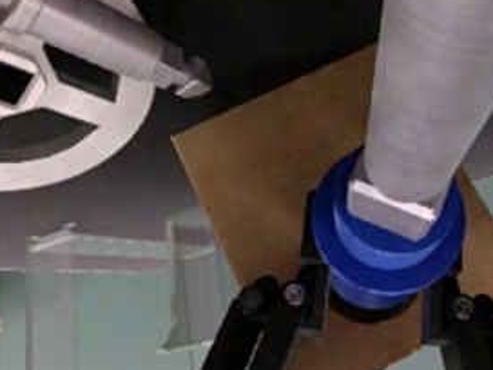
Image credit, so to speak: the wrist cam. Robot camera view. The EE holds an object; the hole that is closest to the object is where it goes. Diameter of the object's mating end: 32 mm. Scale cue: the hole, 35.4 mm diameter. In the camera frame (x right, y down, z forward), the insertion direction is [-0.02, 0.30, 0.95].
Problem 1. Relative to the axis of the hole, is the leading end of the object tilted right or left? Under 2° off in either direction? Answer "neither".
neither
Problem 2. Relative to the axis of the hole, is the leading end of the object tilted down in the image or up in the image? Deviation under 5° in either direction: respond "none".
none
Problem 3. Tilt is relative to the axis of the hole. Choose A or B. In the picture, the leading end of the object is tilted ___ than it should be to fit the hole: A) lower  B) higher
A
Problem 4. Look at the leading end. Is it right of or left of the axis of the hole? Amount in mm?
right, 1.1 mm
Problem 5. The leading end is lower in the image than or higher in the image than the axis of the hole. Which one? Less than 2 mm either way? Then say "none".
higher
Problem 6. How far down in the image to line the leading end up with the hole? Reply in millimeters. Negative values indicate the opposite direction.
+2.6
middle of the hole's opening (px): [369, 266]
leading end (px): [374, 255]
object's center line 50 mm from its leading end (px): [391, 208]
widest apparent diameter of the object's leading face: 104 px
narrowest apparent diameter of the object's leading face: 102 px
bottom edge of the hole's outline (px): [370, 324]
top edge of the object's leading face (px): [374, 206]
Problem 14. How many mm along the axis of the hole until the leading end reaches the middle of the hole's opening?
Can't tell exactly from nearly end-on: roughly 0 to 12 mm. A side view would help.
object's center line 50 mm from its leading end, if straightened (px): [387, 222]
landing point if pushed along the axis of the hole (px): [373, 259]
